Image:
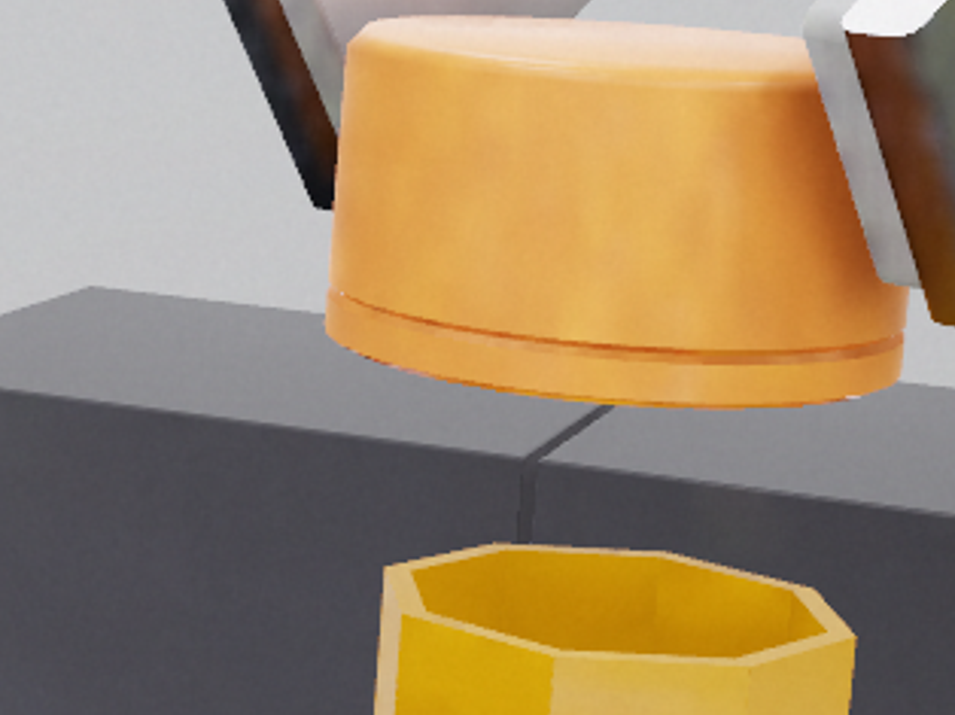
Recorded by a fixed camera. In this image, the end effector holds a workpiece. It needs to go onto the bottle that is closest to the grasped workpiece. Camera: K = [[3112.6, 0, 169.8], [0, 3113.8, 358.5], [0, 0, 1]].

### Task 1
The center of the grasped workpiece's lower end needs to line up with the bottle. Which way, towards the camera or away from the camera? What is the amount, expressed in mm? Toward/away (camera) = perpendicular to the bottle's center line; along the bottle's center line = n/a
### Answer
Towards, 2.8 mm
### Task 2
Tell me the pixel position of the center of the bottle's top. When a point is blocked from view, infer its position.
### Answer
(613, 600)
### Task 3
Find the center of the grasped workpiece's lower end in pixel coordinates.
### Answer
(609, 354)
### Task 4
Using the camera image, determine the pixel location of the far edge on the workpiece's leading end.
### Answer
(613, 309)
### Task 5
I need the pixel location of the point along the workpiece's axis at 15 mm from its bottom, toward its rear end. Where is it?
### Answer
(631, 90)
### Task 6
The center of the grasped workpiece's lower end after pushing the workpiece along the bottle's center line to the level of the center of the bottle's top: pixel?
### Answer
(589, 586)
